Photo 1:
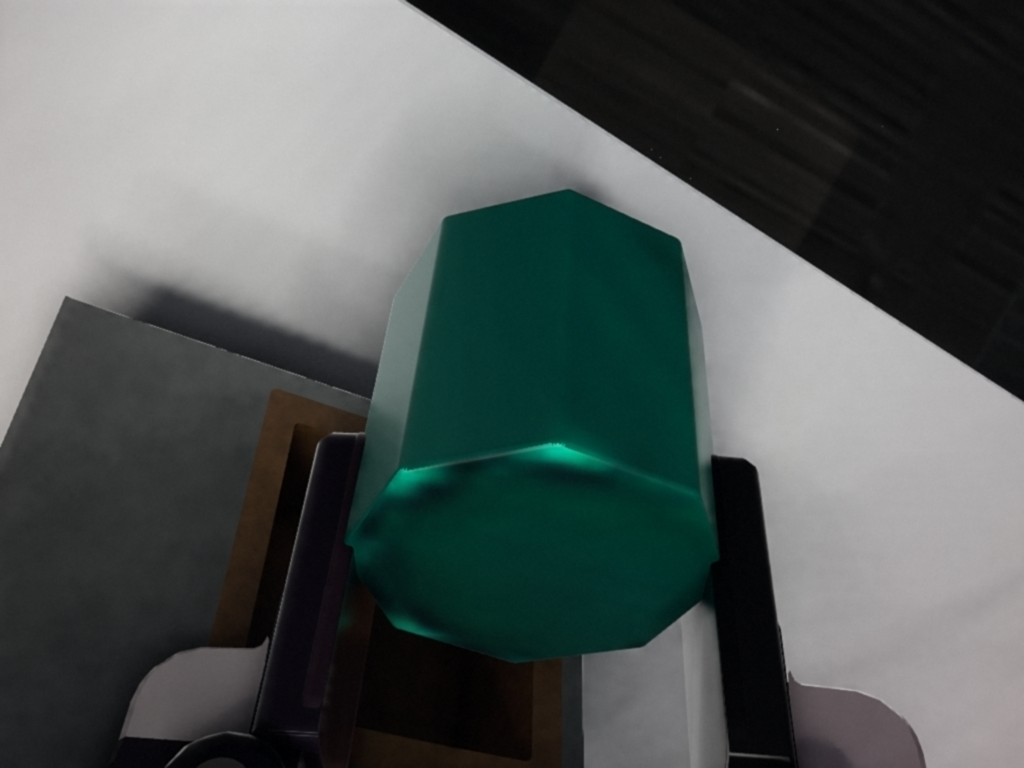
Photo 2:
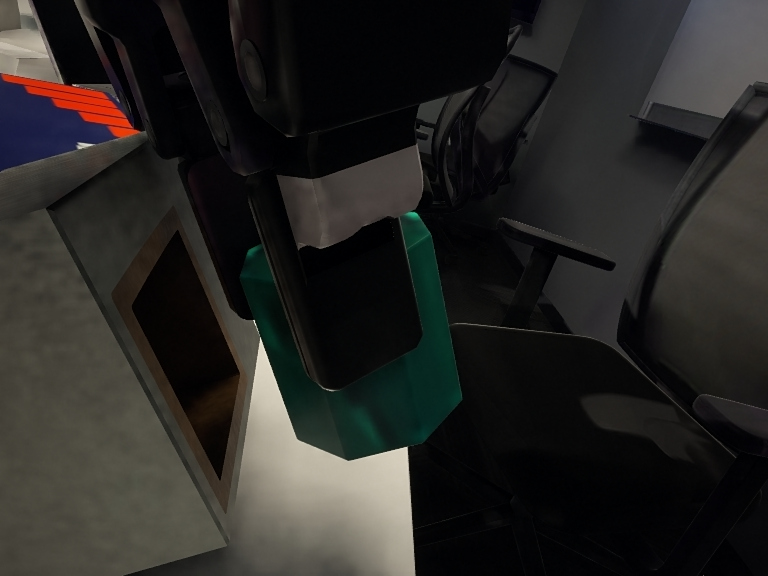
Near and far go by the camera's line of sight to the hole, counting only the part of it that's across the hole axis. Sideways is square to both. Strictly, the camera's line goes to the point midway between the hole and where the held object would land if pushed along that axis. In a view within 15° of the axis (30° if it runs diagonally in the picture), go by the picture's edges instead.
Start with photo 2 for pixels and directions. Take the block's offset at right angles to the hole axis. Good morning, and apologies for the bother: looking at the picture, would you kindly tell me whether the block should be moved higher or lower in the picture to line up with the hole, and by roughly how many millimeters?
Higher, by 4.3 mm
